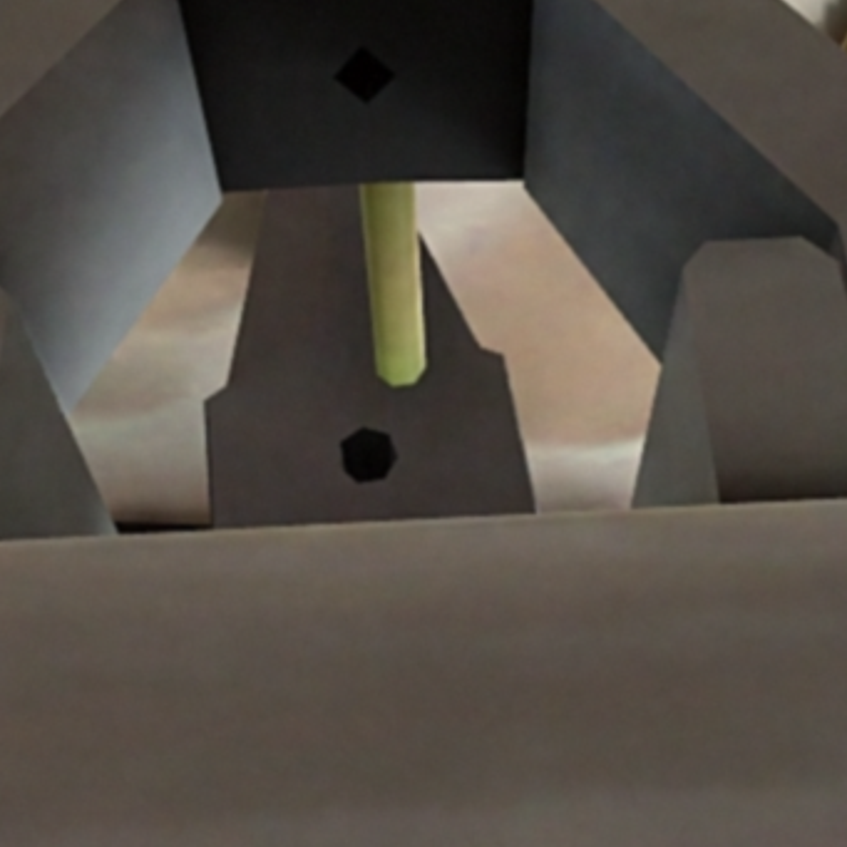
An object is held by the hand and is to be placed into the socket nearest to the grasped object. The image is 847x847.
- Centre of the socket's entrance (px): [367, 455]
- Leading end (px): [400, 366]
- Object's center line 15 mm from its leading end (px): [392, 249]
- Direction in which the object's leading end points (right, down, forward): [0.00, 0.71, 0.71]
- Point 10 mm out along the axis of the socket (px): [362, 398]
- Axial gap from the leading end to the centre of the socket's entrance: 10 mm
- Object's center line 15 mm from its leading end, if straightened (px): [395, 263]
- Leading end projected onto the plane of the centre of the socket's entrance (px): [403, 422]
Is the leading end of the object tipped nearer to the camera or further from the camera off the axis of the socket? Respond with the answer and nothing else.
Nearer
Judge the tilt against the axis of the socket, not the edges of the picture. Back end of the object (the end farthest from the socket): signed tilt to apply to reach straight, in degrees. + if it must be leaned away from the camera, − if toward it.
-5°
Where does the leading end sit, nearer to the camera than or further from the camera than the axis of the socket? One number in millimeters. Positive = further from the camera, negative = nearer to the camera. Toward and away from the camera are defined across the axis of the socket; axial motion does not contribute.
+3
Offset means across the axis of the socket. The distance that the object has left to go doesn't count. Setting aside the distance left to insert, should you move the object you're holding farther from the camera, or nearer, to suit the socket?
Nearer
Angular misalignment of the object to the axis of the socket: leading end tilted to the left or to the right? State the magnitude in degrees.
Right, 1°
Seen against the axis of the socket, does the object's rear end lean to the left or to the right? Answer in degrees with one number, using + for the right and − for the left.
-1
